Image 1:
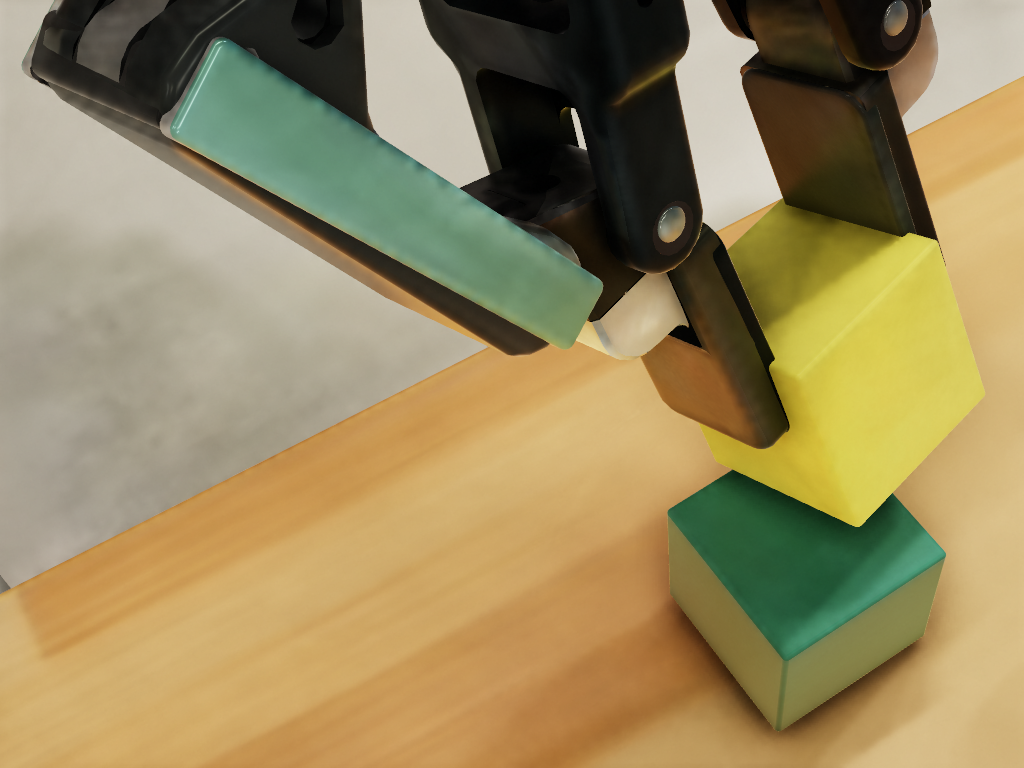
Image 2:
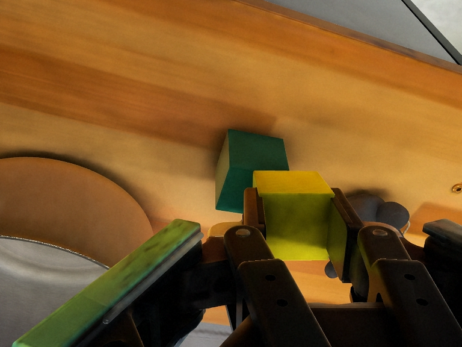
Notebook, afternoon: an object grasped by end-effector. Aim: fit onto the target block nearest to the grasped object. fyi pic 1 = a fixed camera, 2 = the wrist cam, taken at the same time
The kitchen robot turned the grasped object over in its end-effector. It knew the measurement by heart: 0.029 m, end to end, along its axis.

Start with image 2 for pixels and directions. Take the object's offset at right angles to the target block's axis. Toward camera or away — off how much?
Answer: 1.2 mm toward the camera.

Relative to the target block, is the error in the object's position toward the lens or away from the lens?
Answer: Toward the lens

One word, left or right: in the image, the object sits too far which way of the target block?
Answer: right

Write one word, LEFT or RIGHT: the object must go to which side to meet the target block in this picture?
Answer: LEFT

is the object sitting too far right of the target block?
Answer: yes

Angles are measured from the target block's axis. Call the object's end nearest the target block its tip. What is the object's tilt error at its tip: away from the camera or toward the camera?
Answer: The tip is off by 25° away from the camera.

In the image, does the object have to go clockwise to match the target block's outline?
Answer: Yes.

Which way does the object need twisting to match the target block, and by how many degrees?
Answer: Clockwise, 13°

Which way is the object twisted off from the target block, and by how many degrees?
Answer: Counterclockwise, 13°

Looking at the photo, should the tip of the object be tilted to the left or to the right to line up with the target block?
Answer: To the right.

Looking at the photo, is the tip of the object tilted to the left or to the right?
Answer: To the left.

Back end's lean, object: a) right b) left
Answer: a
